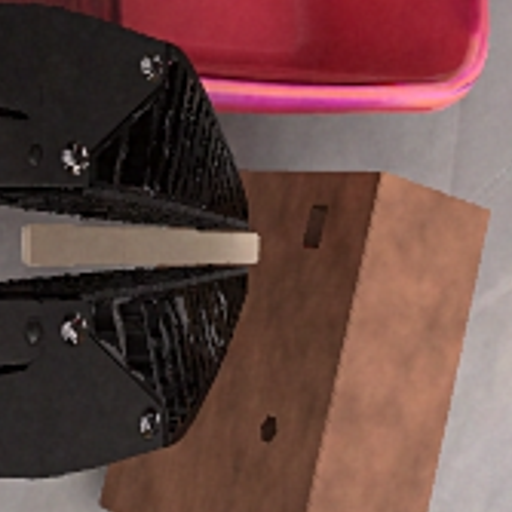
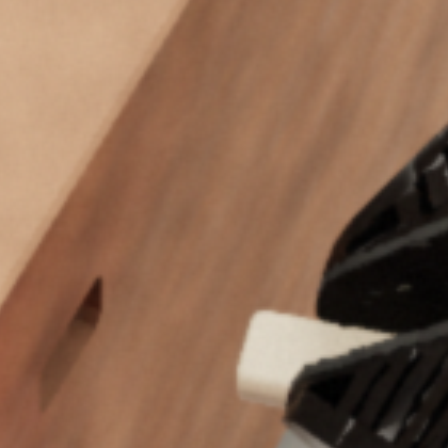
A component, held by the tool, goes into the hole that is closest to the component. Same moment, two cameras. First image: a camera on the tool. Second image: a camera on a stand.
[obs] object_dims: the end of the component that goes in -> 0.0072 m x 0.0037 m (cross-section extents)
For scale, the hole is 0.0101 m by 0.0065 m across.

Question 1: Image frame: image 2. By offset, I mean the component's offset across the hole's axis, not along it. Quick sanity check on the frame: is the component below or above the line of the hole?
Above
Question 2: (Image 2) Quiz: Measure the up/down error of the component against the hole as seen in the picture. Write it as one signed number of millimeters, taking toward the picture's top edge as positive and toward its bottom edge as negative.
+4.3 mm
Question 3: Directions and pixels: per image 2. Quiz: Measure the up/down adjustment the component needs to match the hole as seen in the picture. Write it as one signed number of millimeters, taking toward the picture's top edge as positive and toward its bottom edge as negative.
-4.3 mm
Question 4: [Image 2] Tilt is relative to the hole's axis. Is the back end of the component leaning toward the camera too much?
No
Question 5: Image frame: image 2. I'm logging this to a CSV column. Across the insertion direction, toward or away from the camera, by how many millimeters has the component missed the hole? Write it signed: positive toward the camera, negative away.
-7.4
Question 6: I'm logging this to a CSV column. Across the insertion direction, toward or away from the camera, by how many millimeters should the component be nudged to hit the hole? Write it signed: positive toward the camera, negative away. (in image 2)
7.4
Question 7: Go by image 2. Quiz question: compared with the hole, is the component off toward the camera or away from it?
Away from it
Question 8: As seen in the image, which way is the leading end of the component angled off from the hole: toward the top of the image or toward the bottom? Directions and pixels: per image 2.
bottom
